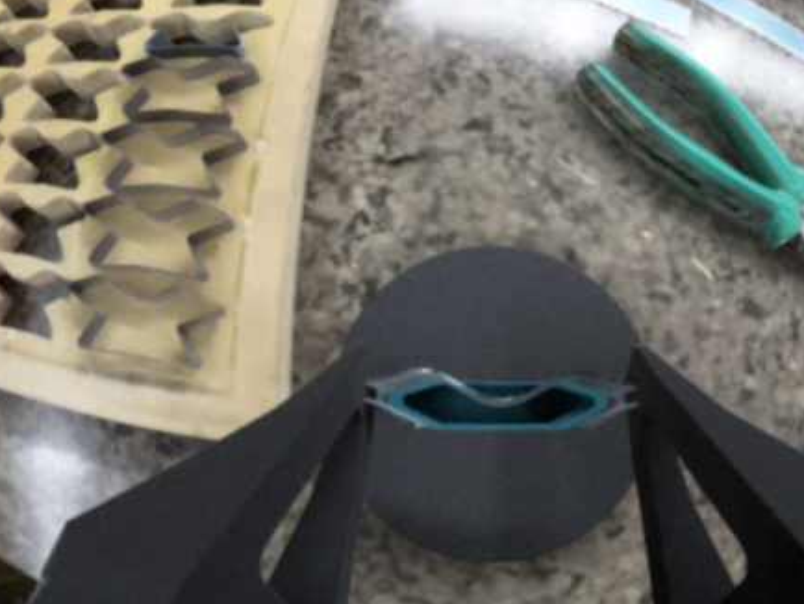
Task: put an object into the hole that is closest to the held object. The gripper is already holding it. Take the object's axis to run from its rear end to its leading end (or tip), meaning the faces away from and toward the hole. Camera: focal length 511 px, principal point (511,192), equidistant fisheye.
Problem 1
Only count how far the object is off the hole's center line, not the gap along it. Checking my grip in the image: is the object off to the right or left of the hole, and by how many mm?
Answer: Left, 6.1 mm
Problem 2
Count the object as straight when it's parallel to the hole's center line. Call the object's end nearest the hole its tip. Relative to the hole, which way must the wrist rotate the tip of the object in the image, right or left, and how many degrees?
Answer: Left, 9 degrees
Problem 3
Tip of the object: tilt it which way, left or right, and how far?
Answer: 9° to the left
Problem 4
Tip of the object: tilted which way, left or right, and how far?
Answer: 9° to the right
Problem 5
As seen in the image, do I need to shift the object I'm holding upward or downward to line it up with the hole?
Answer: downward
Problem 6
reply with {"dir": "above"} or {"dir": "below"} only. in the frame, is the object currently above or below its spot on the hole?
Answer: {"dir": "above"}
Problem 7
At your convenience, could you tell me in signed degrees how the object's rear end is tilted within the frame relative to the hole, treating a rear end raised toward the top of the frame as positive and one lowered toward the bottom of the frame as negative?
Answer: +5°
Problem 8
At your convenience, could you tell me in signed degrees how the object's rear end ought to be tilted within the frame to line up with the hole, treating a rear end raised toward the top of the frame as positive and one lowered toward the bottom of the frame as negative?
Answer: -5°
